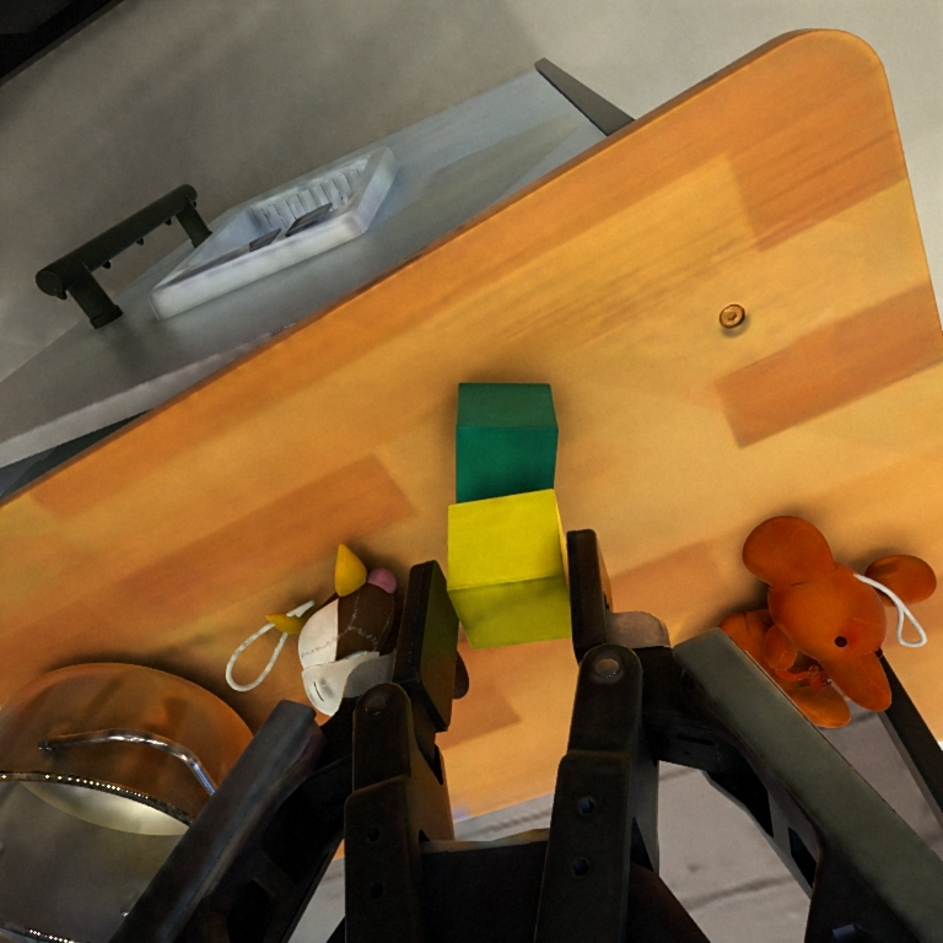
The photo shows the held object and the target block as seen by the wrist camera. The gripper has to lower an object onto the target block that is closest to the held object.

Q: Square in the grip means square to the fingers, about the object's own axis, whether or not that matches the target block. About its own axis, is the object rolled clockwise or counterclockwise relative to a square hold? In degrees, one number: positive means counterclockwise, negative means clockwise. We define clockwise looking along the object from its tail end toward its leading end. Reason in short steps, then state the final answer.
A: Across its leading end, its midline runs from [460, 537] to [560, 521]
Square in the fingers, that would run from [461, 539] to [560, 518]
So it's rolled about 5° clockwise
Answer: -5

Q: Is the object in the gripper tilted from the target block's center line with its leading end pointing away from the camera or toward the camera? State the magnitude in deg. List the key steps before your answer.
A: If it were straight, the object would be seen about 38° from end-on
It's seen about 50° from end-on
Its tail end leans 50 - 38 = 12° away from the camera, so its leading end points toward the camera
Answer: 12° toward

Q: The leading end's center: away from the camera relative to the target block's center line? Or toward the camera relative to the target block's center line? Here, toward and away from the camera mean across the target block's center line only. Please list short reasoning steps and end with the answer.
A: Leading end at [510, 529], target block at [505, 471]
Gap along the axis ≈ 13.1 mm
Pushed straight on, it lands at [508, 502]
Its miss has a component of 31.7 px away from the camera
Scale that way ≈ 2.78 px/mm
Offset = 31.7 / 2.78 = 11.4 mm
Answer: away

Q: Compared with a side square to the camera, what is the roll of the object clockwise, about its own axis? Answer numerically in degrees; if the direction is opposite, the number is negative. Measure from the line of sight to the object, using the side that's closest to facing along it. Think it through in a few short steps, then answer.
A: Across its leading end, its midline runs from [460, 537] to [560, 521]
Square to the camera, that would run from [459, 532] to [561, 526]
So it's rolled about 8° counterclockwise
Answer: -8

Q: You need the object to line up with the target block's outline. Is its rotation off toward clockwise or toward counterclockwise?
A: It's off toward counterclockwise.

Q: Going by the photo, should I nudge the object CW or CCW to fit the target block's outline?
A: Nudge it 13° CW.
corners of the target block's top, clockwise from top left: [455, 426], [559, 427], [552, 512], [455, 511]
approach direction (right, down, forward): [0.01, -0.55, 0.84]
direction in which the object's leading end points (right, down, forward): [-0.01, -0.71, 0.71]
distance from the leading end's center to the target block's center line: 11.4 mm
